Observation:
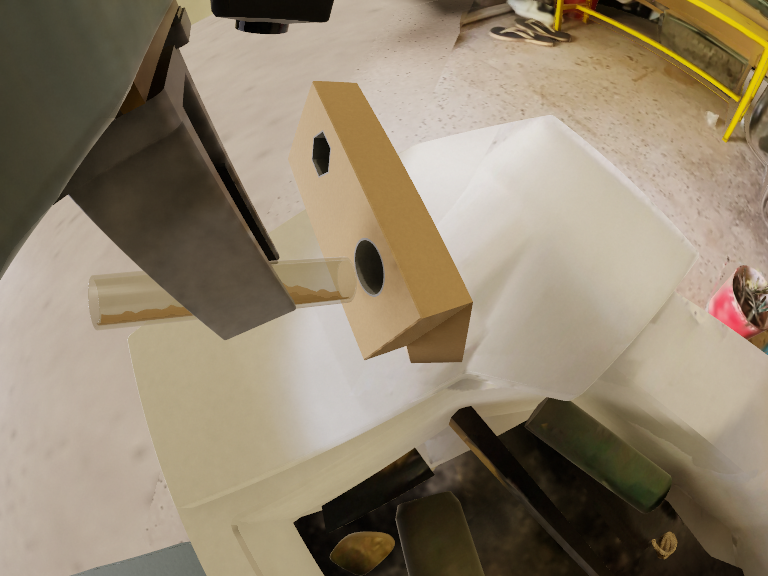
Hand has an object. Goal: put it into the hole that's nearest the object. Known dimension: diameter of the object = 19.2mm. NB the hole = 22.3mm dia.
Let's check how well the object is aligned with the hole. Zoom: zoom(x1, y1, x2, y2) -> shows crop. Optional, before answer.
zoom(230, 170, 400, 340)
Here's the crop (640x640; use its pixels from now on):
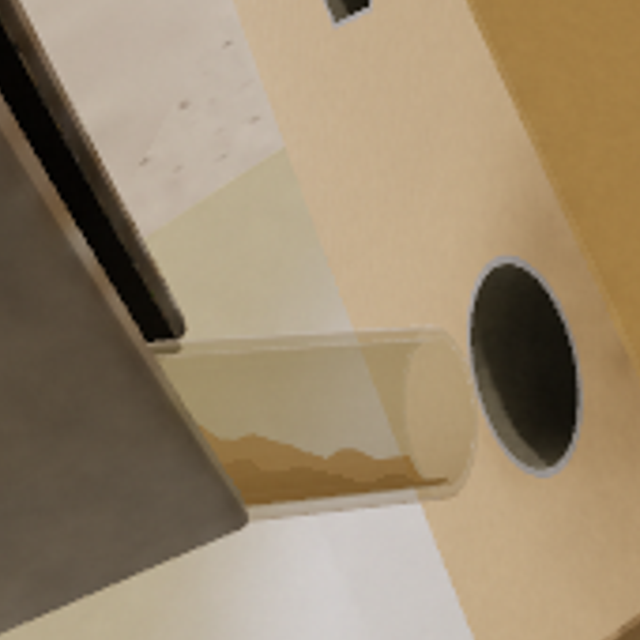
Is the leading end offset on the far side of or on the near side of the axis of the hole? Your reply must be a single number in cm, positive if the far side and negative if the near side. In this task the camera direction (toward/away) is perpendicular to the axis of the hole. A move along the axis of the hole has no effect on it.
0.91
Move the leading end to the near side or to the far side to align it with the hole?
near side
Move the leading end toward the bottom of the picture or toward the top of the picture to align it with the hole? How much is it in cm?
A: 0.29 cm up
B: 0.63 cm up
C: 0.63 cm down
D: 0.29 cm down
A
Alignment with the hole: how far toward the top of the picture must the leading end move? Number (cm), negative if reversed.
0.29
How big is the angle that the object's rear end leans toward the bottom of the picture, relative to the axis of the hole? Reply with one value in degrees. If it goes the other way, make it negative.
-7
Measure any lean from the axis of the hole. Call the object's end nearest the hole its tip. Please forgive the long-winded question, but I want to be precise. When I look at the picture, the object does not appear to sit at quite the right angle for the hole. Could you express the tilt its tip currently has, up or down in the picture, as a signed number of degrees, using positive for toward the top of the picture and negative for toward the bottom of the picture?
-7°
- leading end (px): (438,412)
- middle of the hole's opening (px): (521,367)
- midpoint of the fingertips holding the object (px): (79,466)
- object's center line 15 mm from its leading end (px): (311,423)
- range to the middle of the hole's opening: 14.9 cm
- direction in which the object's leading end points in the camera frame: [0.85, -0.09, 0.53]
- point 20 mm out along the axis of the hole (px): (350,404)
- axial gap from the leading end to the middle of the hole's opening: 0.64 cm
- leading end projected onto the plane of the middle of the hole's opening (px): (488,401)
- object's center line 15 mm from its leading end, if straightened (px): (313,441)
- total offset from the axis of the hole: 0.96 cm
